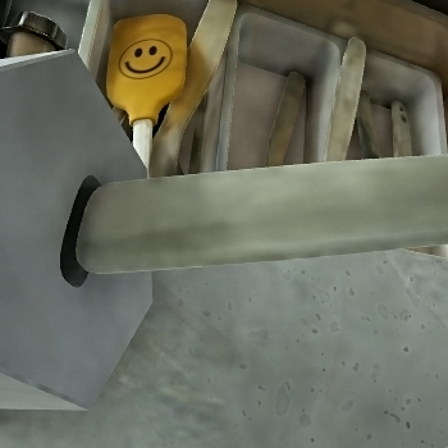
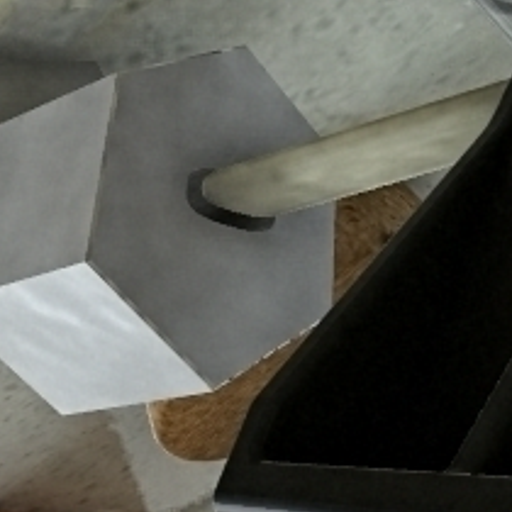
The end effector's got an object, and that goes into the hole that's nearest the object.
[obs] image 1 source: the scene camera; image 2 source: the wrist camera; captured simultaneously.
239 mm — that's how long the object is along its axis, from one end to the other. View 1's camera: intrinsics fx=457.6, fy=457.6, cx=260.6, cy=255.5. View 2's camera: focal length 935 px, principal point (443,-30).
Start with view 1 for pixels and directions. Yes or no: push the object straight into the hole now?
Yes. It's lined up and straight, so slide it straight in.
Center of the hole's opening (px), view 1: (84,229)
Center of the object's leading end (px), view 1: (87,228)
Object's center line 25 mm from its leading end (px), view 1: (224,216)
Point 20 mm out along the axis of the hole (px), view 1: (193,222)
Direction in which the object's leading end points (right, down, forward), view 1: [-0.98, 0.07, 0.18]
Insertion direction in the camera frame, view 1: [-0.98, 0.04, 0.18]
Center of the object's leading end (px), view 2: (233,198)
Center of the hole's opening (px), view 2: (233,200)
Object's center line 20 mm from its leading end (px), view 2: (311,174)
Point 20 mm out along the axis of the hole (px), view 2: (313,176)
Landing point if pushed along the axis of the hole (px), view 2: (231,198)
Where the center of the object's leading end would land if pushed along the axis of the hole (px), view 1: (86,228)
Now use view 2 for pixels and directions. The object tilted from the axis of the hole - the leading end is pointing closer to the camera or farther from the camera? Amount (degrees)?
1 degree farther
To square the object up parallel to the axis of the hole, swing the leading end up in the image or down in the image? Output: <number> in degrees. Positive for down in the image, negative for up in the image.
0
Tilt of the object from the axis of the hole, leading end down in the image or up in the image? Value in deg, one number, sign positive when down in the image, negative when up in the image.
0
